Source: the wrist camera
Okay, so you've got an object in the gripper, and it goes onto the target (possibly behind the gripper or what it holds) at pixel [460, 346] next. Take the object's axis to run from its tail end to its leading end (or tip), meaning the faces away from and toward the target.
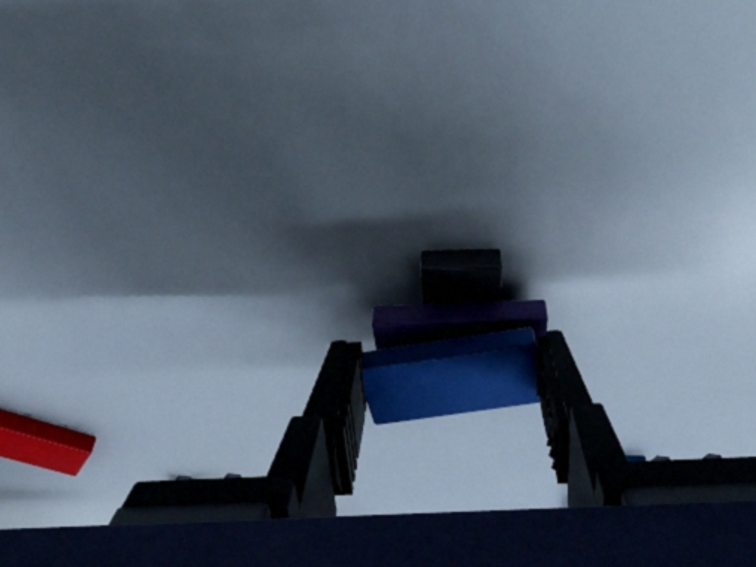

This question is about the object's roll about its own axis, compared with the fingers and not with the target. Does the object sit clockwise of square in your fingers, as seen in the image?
No
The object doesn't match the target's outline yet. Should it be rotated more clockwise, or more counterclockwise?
It should be rotated more clockwise.
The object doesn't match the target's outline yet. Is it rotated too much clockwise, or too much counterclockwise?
It's rotated too much counterclockwise.
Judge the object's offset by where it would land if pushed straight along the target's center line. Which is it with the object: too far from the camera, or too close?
Too far from the camera, 1.7 mm.
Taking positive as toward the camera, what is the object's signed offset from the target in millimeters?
-1.7 mm
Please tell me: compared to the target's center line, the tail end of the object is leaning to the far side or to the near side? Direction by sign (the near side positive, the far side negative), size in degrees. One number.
13
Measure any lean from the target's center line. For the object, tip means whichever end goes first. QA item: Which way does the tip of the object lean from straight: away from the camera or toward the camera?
The tip leans 13° away from the camera.
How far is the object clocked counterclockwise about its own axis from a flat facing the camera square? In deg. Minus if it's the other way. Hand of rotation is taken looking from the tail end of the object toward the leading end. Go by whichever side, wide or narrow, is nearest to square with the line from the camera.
9
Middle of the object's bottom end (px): (450, 368)
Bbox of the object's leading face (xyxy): [357, 325, 540, 408]
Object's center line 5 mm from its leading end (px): (451, 382)
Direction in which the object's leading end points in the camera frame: [0.00, -0.61, 0.79]
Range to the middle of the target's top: 18.5 cm
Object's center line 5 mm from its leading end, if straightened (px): (451, 385)
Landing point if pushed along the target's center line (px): (450, 351)
